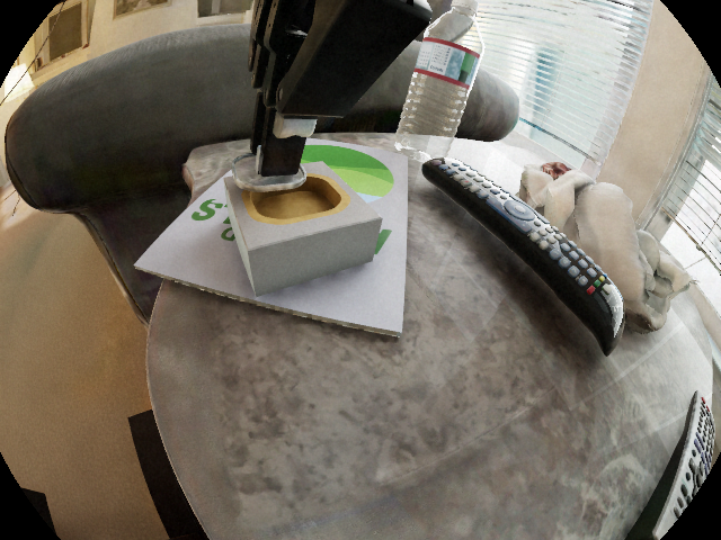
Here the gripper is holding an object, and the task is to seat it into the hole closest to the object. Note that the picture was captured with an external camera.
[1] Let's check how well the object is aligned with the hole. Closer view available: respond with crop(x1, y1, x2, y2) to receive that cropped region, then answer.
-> crop(230, 90, 450, 310)
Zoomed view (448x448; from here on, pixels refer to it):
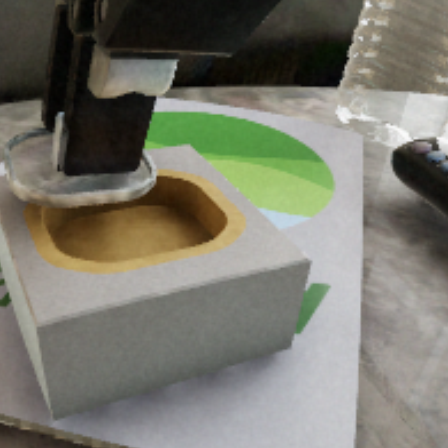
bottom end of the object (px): x=78, y=168
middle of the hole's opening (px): x=133, y=212
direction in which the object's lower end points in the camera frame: [-0.32, 0.60, 0.74]
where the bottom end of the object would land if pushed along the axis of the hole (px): x=79, y=188
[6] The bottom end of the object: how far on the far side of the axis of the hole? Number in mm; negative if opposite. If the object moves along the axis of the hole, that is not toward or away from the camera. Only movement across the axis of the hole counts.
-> 15
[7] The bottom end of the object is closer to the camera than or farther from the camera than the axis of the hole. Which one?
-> farther
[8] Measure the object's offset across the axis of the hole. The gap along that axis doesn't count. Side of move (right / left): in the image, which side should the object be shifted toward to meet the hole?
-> Right
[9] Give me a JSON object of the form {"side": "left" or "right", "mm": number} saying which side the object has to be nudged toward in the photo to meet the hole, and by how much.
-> {"side": "right", "mm": 14}
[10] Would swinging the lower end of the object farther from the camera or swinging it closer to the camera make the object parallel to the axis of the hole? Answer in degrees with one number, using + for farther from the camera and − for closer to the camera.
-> -8
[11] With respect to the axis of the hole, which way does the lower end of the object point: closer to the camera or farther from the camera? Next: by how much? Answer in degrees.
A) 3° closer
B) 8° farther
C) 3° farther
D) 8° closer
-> B
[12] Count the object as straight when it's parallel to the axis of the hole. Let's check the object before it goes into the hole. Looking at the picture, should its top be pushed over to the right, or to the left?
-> Left
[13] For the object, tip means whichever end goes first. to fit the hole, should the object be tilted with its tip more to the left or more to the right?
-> right
